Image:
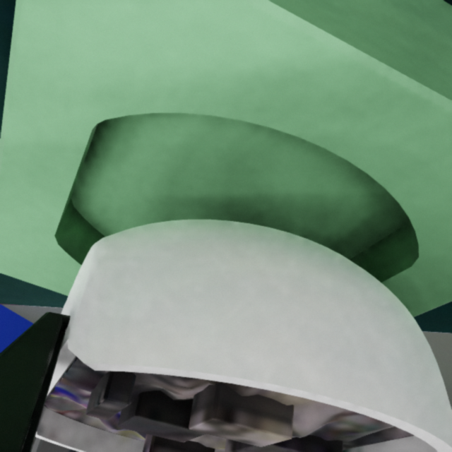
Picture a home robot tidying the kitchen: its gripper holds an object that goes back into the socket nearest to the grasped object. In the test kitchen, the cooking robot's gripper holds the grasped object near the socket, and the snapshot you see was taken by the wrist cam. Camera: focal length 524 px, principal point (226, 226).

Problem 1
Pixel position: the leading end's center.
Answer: (231, 300)
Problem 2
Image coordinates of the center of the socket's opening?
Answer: (219, 250)
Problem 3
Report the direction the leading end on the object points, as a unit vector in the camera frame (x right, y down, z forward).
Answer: [0.14, -0.82, 0.55]
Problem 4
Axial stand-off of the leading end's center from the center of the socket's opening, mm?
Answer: 11.2 mm
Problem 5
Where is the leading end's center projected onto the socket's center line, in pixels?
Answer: (209, 295)
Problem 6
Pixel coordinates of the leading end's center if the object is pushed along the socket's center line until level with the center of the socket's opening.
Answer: (240, 254)
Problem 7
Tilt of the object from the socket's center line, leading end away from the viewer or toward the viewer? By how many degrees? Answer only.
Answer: 1.0° away
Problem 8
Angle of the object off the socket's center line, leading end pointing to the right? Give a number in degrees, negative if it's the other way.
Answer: -2.6
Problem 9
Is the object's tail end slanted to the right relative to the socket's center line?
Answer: yes
